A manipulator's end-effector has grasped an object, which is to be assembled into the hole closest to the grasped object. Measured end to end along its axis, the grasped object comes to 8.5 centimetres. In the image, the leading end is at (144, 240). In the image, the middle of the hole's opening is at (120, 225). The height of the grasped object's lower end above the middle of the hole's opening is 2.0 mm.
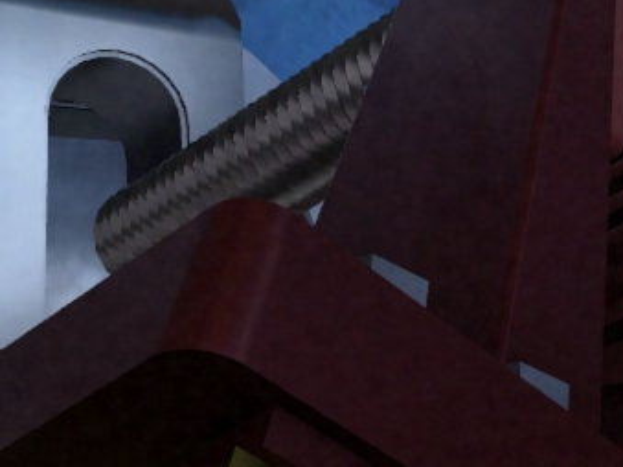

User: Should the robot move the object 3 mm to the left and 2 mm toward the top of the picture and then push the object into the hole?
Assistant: Not yet. Tilt the object's tail end 6° to the left and 7° toward the bottom of the picture, pivoting on its leading end. Then make that move, and guide it straight in.
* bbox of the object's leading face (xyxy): [92, 189, 193, 293]
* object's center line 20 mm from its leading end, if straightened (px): (218, 196)
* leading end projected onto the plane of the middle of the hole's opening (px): (138, 244)
